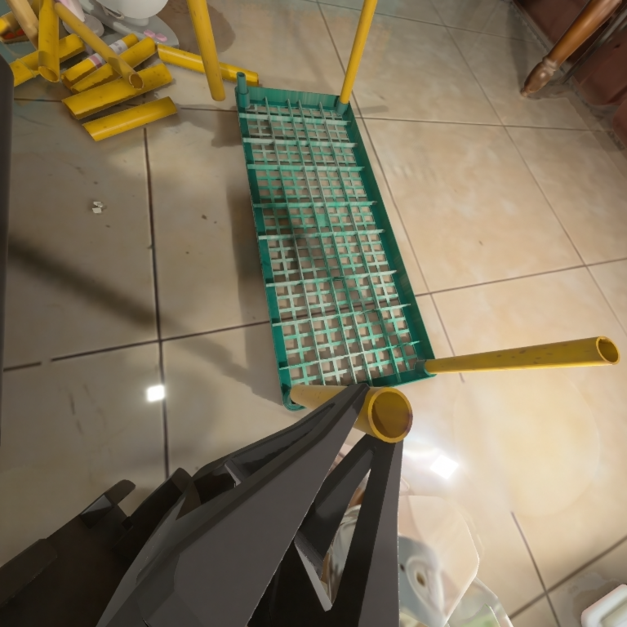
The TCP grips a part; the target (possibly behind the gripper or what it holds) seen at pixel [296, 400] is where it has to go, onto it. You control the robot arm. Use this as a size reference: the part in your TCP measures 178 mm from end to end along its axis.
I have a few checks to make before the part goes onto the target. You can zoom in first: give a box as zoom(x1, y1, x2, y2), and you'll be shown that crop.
zoom(250, 330, 350, 430)
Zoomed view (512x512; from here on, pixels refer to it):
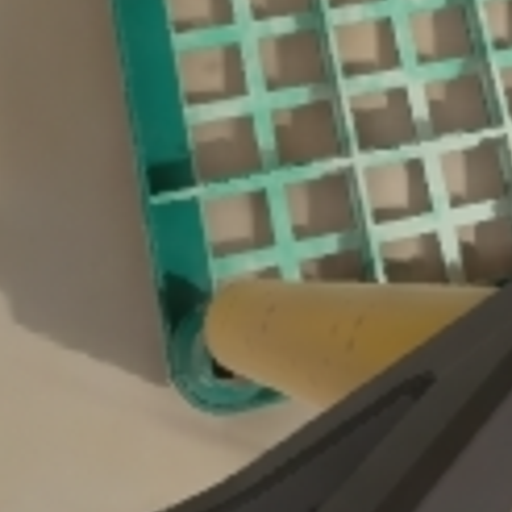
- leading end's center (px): x=248, y=325
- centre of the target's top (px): x=237, y=360
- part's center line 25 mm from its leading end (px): x=273, y=331
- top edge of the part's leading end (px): x=249, y=279
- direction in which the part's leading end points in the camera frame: [-0.26, 0.29, 0.92]
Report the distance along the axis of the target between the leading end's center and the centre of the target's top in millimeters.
Hard to tell from nearly end-on: about 0 to 21 mm. A look from the side would settle it.
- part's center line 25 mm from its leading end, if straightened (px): x=264, y=332
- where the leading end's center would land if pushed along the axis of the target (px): x=246, y=325
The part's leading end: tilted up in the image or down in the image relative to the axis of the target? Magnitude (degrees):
0 deg
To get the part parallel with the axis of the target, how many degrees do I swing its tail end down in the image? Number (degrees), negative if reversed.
0
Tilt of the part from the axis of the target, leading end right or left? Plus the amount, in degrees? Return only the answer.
4 deg left
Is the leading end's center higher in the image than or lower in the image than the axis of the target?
higher
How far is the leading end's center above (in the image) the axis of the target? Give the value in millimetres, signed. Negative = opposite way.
+7
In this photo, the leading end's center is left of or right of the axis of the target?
right
